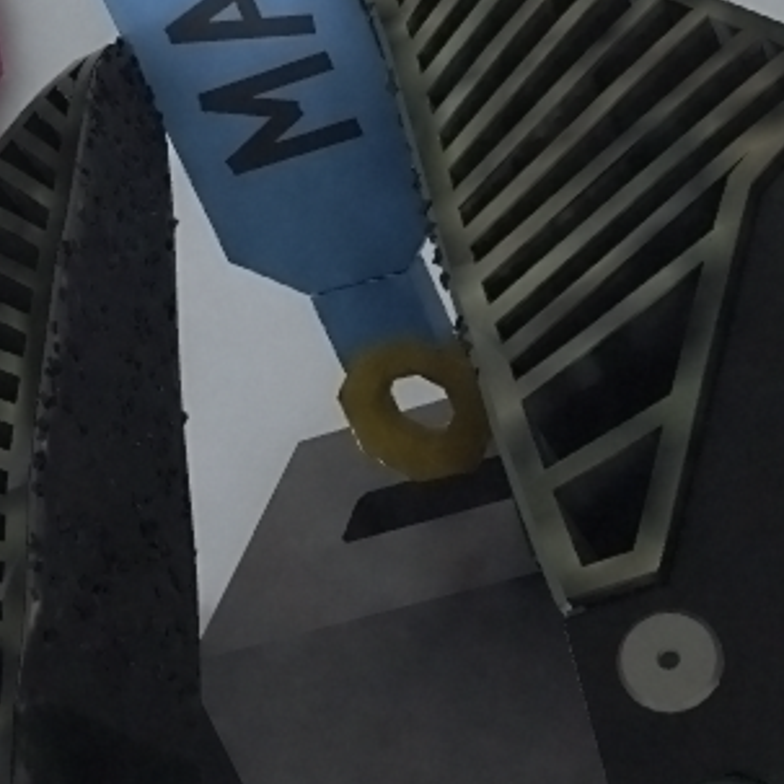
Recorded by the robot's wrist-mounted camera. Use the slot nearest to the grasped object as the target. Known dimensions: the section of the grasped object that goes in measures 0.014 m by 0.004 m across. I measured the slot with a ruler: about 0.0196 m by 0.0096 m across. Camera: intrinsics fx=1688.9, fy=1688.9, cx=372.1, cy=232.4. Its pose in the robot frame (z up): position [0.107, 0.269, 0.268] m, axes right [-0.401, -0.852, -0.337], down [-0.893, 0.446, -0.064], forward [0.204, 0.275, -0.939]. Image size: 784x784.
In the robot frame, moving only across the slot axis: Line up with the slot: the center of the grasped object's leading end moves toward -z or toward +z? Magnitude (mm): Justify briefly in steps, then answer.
Move to the right ≈ -1.7 mm, along [0.00, -0.95, -0.30]
Move away from the viewer ≈ 5.9 mm, along [0.45, 0.27, -0.85]
z: -1.7 × -0.3 + 5.9 × -0.85 = -4.5 mm
So: -z, 4.5 mm
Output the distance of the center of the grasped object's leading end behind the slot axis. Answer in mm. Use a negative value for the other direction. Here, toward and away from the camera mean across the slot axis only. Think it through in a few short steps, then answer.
Leading end at x=452, y=467, slot at x=443, y=493
Gap along the axis ≈ 4.5 mm
Pushed straight in, it lands at x=470, y=510
Its miss has a component of 26.7 px toward the viewer
Scale that way ≈ 4.55 px/mm
Offset = 26.7 / 4.55 = 5.9 mm
So: -5.9
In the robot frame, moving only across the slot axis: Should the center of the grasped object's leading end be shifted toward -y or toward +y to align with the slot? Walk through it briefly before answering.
Move to the right ≈ -1.7 mm, along [0.00, -0.95, -0.30]
Move away from the viewer ≈ 5.9 mm, along [0.45, 0.27, -0.85]
y: -1.7 × -0.95 + 5.9 × 0.27 = 3.2 mm
So: +y
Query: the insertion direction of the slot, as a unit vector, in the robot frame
[-0.89, 0.14, -0.43]
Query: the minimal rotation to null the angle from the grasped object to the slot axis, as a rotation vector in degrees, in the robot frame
[0, 1, 0]
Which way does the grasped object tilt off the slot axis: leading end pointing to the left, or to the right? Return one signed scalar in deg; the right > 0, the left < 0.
1
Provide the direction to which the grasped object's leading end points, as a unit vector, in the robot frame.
[-0.88, 0.13, -0.45]
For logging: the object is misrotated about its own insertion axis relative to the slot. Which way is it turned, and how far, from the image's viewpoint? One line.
clockwise 10 degrees
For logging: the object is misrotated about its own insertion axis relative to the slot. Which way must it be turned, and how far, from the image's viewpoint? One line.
counterclockwise 10 degrees
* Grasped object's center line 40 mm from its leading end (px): x=269, y=65
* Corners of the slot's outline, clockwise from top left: x=359, y=494, x=545, y=441, x=535, y=491, x=339, y=545
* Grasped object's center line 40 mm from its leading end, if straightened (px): x=274, y=62
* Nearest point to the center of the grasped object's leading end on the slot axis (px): x=425, y=452
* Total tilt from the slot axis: 1 degree
